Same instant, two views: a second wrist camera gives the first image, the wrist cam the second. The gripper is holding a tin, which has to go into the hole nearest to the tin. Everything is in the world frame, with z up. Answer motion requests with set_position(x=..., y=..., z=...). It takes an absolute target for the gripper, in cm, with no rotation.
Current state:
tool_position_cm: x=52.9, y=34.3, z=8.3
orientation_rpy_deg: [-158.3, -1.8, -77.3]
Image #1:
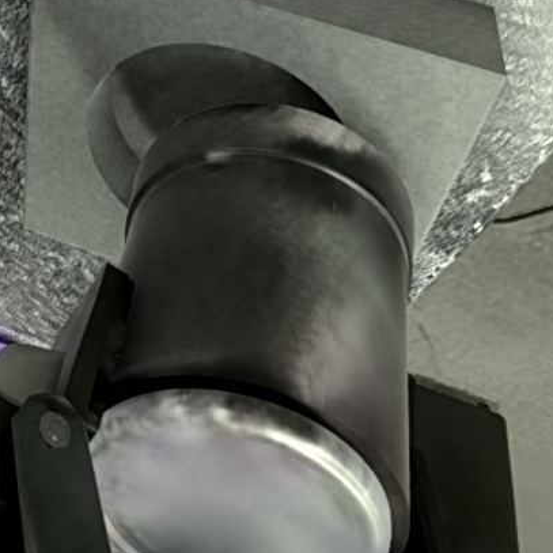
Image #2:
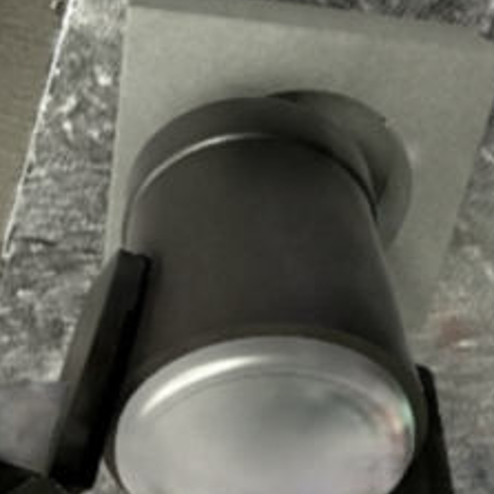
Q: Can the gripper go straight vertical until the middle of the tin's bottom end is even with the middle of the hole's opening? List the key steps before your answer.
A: Now at x=52.9, y=34.3, z=8.3
Move by x=0.0, y=0.0, z=-1.0
x: 52.9 + 0.0 = 52.9
y: 34.3 + 0.0 = 34.3
z: 8.3 - 1.0 = 7.3
Answer: set_position(x=52.9, y=34.3, z=7.3)
